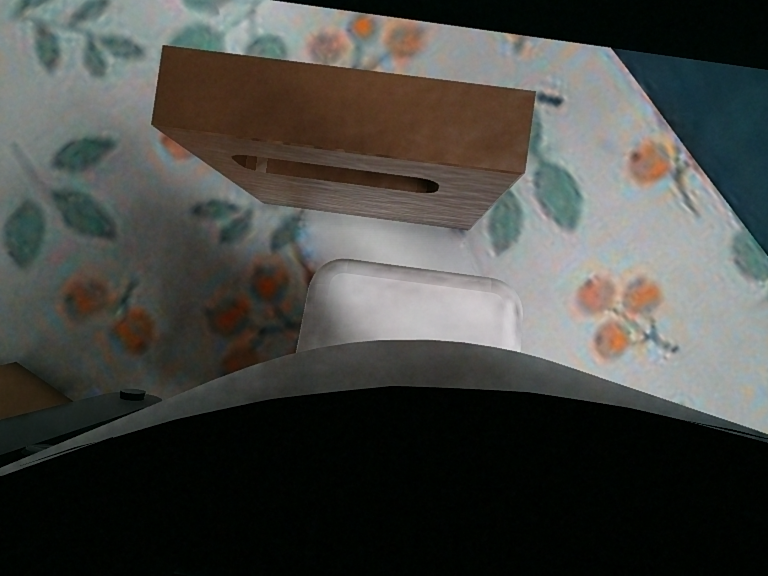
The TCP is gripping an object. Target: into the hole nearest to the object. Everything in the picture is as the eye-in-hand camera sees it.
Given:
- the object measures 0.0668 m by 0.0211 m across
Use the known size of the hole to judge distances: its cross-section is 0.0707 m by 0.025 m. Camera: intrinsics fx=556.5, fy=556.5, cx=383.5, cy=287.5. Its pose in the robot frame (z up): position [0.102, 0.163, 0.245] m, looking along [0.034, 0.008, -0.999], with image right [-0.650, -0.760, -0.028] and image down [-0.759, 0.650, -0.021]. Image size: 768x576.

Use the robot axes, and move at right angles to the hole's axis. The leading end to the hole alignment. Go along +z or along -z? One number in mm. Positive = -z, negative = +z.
10.9
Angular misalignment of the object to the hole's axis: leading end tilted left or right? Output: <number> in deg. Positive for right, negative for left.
1
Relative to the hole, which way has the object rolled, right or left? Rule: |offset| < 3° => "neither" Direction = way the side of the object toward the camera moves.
neither
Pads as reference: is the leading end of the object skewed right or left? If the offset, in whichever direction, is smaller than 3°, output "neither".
neither
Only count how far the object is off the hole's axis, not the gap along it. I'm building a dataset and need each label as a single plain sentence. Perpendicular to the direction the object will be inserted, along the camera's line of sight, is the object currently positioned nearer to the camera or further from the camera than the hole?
It is positioned nearer to the camera.
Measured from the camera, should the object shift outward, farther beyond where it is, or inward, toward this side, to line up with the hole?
Outward
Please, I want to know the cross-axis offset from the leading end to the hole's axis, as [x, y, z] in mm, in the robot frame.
[24.3, 21.6, -10.9]
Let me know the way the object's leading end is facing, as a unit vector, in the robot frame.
[0.63, -0.71, -0.33]
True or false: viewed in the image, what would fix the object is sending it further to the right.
False
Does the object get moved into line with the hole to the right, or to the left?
left
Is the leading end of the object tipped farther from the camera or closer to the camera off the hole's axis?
farther
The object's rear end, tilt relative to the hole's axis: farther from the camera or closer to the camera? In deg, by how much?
19° closer
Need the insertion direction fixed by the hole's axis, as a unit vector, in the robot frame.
[0.66, -0.75, 0.00]
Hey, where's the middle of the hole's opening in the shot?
[336, 175]
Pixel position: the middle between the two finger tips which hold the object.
[396, 439]
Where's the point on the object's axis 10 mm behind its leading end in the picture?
[415, 302]
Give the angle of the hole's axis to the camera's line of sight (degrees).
78
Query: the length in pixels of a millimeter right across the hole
2.9
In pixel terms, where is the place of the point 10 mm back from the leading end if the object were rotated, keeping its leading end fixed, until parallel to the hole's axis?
[415, 304]
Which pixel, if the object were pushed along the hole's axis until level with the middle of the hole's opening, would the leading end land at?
[432, 180]
